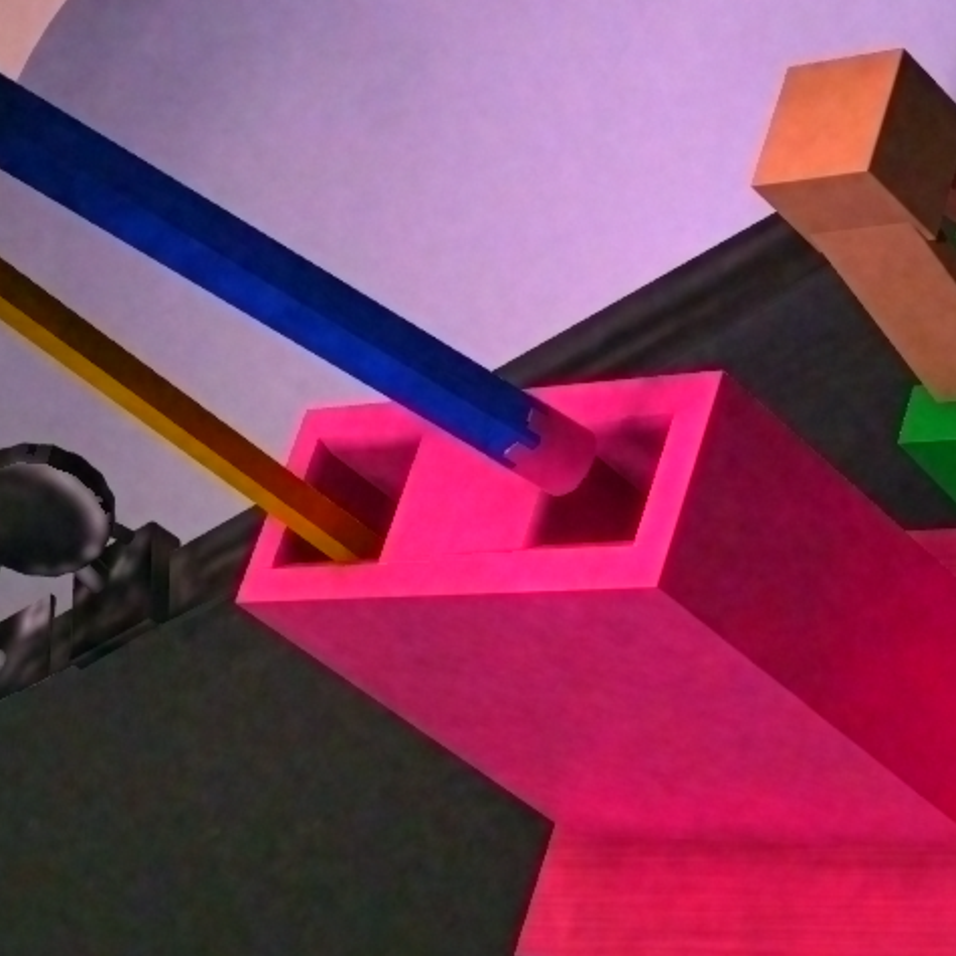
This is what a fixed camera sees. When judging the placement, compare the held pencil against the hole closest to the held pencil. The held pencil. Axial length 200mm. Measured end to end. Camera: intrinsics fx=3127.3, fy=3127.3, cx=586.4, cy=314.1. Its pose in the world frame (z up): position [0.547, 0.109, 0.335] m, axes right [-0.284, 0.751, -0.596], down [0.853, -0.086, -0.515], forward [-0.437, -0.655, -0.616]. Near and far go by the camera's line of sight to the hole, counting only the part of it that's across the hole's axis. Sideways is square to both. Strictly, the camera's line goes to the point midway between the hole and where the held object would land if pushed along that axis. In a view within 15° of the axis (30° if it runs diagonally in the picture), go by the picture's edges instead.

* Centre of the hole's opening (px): (597, 482)
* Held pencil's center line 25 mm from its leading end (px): (441, 384)
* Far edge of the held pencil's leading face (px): (559, 451)
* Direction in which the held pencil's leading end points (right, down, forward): [0.72, 0.46, 0.52]
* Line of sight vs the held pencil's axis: 58°
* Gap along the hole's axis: 5.1 mm
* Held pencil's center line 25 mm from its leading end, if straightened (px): (463, 374)
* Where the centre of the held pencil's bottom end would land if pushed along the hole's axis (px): (596, 482)
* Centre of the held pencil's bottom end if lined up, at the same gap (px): (575, 464)

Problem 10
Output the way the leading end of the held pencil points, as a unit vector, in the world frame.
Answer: [-0.04, 0.17, -0.99]

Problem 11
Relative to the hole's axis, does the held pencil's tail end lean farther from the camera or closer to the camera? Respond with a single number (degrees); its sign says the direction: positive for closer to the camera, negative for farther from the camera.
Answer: -7

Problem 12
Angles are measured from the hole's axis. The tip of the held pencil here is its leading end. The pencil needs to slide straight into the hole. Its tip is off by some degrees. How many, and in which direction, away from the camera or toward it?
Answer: 7 degrees, toward the camera.

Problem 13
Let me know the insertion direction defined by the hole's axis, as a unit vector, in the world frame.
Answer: [0.00, 0.00, -1.00]

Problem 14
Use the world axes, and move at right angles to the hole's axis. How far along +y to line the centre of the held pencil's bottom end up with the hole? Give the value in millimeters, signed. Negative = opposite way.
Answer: 0.0

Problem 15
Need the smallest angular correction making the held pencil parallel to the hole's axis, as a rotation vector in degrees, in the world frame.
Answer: [-10, -2, 0]

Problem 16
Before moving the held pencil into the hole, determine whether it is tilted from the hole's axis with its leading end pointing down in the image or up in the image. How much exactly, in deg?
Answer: 7° up
